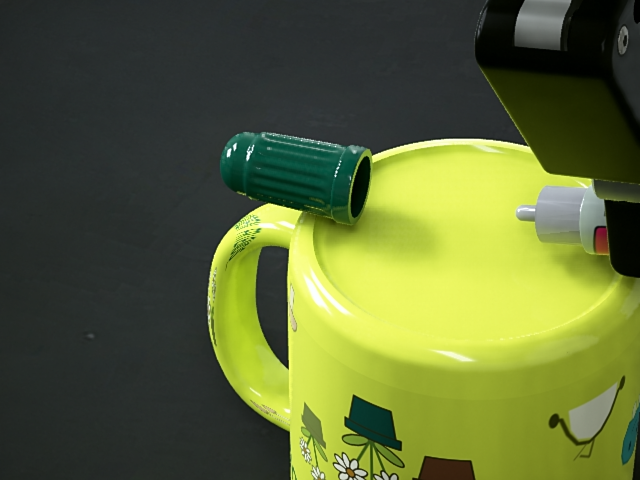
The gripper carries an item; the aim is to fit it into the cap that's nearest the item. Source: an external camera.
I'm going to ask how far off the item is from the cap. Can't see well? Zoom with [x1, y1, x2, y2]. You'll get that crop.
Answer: [270, 20, 640, 390]
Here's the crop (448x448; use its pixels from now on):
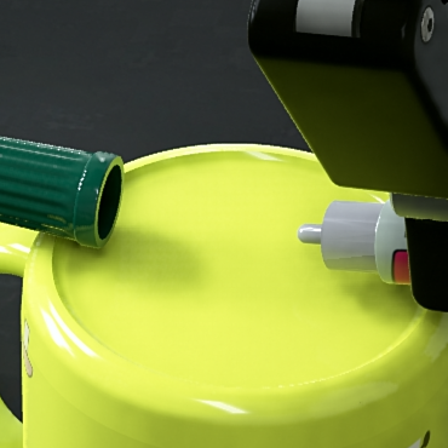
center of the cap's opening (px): (109, 202)
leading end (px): (297, 233)
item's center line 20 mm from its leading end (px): (395, 239)
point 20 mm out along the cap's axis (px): (208, 222)
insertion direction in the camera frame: [-0.94, -0.20, 0.26]
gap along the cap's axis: 36.6 mm
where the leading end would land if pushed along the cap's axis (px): (116, 195)

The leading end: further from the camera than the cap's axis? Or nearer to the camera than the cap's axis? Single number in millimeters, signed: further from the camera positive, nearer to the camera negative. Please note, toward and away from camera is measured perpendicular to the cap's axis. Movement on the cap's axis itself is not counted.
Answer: 4.4

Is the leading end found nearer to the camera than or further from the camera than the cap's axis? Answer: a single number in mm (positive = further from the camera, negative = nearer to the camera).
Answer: 4.4

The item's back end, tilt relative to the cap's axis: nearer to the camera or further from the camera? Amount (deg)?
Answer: nearer, 11.9°

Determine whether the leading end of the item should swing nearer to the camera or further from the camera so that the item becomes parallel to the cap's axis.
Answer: nearer
